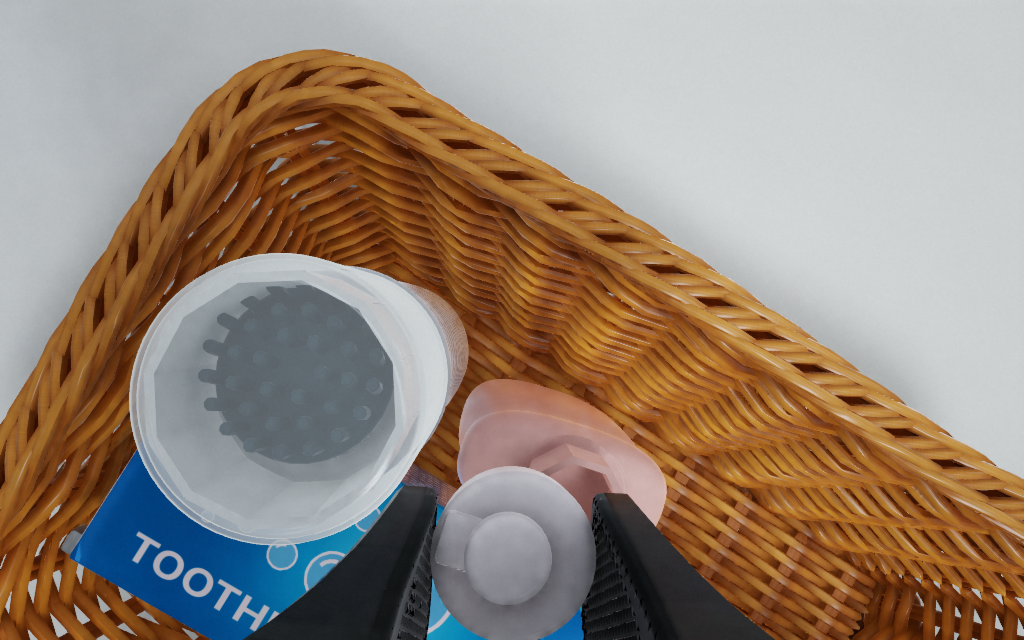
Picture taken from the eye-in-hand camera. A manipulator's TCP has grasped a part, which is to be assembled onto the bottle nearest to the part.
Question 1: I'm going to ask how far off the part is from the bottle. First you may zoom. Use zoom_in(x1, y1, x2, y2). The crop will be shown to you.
zoom_in(360, 290, 710, 640)
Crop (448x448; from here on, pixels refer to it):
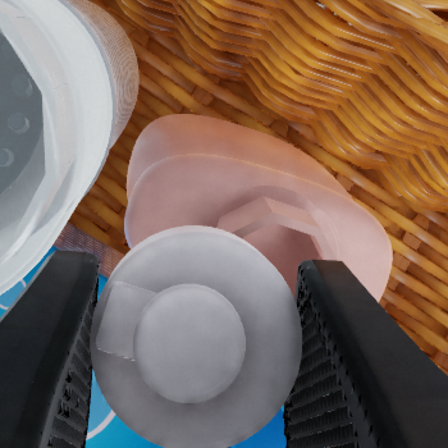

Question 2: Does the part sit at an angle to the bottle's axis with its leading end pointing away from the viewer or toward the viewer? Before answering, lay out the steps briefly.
Leading end at (193, 321)
10 mm back along its center line: (195, 335)
If it were straight, that would be at (196, 347)
The difference has a component of 11.7 px toward the viewer
At about 8.12 px/mm, that's 11.7 / 8.12 = 1.4 mm
Its tail end leans asin(1.4 / 10) = 8° that way, so its leading end points away from the viewer
=> away
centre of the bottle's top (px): (277, 280)
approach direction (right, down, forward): [-0.03, 0.00, 1.00]
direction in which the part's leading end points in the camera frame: [-0.03, 0.14, 0.99]
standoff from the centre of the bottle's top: 13.9 mm
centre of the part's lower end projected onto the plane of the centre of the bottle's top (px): (190, 291)
